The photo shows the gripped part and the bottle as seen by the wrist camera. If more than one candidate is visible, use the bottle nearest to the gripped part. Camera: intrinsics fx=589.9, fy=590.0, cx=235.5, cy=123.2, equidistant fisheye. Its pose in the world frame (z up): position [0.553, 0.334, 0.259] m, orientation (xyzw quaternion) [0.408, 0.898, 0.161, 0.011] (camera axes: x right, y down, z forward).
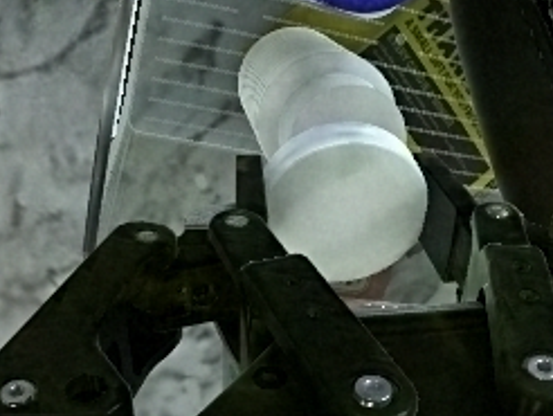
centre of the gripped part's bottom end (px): (339, 195)
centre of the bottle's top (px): (348, 145)
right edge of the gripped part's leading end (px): (417, 194)
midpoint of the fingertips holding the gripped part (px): (334, 182)
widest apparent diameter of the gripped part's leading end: 165 px
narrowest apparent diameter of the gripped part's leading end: 134 px
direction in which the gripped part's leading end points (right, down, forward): [-0.01, -0.45, 0.89]
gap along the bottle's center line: 28.5 mm
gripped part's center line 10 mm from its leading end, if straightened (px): (349, 210)
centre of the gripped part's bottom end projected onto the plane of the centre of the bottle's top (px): (315, 159)
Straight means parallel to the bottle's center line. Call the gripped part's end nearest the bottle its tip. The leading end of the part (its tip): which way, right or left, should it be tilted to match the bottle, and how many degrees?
Left, 5°
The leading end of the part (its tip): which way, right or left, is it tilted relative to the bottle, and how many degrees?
Right, 5°
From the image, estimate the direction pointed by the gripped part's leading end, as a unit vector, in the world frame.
[-0.19, -0.04, -0.98]
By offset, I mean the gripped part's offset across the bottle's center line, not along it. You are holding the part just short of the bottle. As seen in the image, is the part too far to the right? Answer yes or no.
No
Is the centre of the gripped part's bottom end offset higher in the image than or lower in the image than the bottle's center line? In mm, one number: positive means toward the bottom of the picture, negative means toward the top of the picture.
4.4
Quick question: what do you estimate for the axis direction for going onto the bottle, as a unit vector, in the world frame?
[0.00, 0.00, -1.00]
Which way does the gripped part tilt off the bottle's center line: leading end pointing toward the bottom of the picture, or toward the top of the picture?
up
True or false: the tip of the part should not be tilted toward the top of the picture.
True
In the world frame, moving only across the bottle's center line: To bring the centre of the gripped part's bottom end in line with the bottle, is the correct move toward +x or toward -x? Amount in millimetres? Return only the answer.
-x, 10.7 mm
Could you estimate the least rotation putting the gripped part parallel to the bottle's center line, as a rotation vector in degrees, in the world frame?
[2, -11, 0]
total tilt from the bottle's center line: 11 deg
